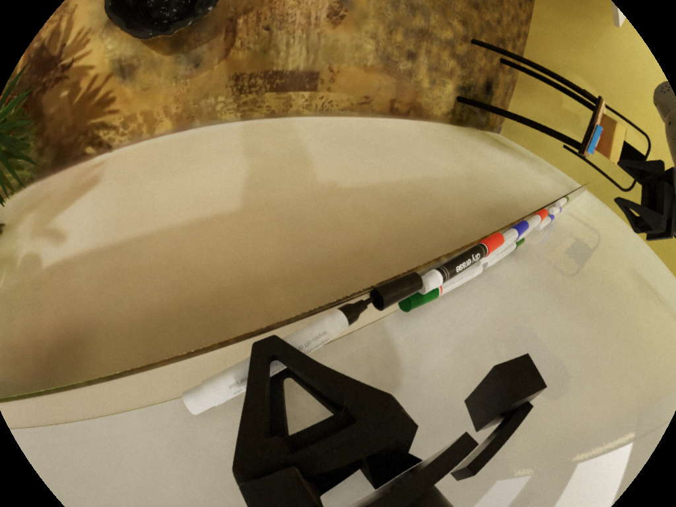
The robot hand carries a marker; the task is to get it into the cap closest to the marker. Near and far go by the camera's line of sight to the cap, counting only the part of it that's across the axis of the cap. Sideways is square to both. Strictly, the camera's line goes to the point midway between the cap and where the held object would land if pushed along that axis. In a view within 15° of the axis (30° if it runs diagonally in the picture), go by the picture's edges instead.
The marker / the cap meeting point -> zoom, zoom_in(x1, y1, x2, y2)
zoom_in(330, 240, 430, 340)
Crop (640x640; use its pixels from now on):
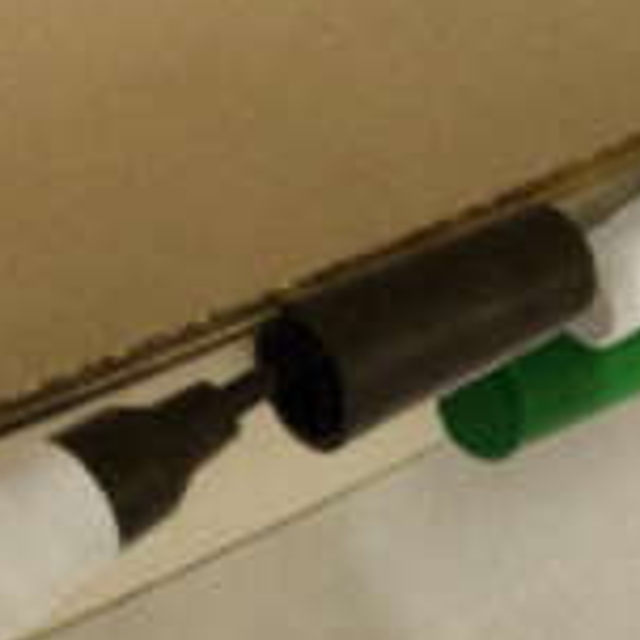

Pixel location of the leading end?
[272, 374]

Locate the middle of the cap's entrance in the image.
[301, 377]

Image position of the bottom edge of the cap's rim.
[328, 438]

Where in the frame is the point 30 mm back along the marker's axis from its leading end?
[49, 517]

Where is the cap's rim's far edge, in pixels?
[271, 391]

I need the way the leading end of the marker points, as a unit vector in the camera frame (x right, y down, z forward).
[0.78, -0.37, 0.50]

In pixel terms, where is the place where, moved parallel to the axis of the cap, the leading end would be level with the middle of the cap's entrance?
[308, 358]

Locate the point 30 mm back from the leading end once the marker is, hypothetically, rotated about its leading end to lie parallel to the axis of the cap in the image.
[26, 479]

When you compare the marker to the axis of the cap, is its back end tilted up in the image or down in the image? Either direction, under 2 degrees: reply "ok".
Down

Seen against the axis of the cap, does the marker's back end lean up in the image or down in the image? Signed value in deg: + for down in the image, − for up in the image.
8

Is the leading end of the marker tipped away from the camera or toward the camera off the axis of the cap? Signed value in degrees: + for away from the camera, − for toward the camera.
2

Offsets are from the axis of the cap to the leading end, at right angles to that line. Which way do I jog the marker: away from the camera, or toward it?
away

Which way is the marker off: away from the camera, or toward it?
toward
